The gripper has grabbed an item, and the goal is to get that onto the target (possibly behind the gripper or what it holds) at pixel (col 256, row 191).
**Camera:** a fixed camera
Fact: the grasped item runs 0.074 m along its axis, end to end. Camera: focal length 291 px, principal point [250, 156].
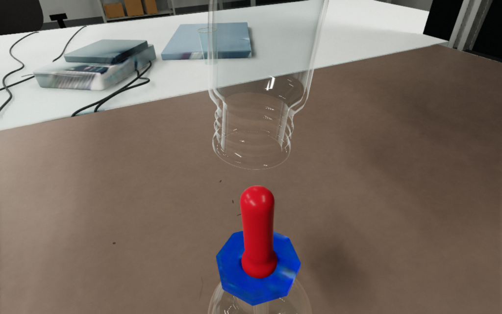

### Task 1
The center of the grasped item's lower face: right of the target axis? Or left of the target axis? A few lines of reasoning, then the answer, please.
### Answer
Lower end at [251, 147], target at [256, 191]
Gap along the axis ≈ 21.3 mm
Pushed straight on, it lands at [253, 198]
Its miss has a component of 3.7 px left
Scale that way ≈ 2.84 px/mm
Offset = 3.7 / 2.84 = 1.3 mm
=> left

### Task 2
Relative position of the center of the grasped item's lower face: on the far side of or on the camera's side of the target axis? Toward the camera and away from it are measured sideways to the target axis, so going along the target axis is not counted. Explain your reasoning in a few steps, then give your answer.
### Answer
Lower end at [251, 147], target at [256, 191]
Gap along the axis ≈ 21.3 mm
Pushed straight on, it lands at [253, 198]
Its miss has a component of 7.2 px towards the camera
Scale that way ≈ 1.99 px/mm
Offset = 7.2 / 1.99 = 3.6 mm
=> camera's side

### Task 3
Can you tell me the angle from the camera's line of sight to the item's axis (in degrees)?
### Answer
57

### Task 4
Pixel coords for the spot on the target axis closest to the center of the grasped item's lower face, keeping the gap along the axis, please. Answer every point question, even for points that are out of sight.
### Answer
[255, 141]

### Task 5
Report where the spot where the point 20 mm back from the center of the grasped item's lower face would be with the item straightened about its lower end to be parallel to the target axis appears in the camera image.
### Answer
[248, 85]
